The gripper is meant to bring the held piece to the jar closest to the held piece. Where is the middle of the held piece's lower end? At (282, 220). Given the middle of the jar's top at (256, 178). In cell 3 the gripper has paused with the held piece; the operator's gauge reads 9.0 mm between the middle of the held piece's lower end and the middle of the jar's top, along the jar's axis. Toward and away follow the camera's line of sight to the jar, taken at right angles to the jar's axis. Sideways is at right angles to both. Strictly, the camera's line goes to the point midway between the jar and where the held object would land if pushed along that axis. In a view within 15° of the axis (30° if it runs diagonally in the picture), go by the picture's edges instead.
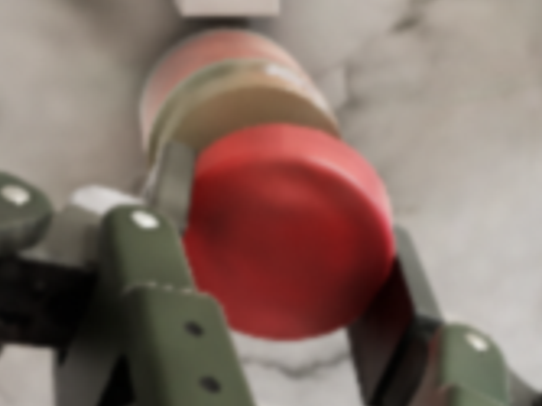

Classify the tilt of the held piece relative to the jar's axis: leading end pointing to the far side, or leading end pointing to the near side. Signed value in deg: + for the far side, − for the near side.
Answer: -1
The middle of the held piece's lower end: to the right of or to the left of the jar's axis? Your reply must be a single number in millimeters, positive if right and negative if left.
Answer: +0.9
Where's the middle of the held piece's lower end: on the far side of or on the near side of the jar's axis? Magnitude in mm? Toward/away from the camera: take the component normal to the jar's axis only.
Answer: 6.8 mm to the far side
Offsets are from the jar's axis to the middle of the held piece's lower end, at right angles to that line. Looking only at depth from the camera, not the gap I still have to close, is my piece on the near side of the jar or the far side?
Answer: It's on the far side.
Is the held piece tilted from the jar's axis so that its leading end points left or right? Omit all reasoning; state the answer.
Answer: right
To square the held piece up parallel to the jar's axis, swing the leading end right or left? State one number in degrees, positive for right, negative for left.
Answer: -17
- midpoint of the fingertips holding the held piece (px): (272, 222)
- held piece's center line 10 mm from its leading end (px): (281, 249)
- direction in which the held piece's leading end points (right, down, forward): [0.04, -0.44, 0.89]
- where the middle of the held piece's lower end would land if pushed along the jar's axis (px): (273, 202)
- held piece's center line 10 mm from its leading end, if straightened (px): (294, 242)
